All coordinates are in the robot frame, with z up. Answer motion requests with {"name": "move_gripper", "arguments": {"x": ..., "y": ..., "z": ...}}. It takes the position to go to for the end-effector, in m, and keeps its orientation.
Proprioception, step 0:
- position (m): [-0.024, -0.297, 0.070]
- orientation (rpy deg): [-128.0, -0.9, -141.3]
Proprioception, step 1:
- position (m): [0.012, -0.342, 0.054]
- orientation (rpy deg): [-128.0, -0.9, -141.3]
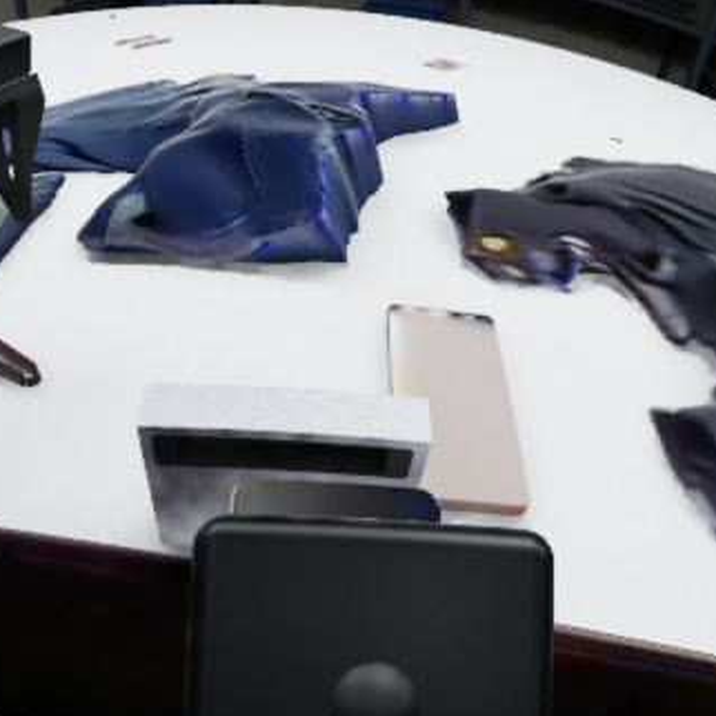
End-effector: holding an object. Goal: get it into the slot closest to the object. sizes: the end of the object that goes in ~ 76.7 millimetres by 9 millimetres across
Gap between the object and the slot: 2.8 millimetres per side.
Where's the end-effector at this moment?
[0.012, -0.342, 0.054]
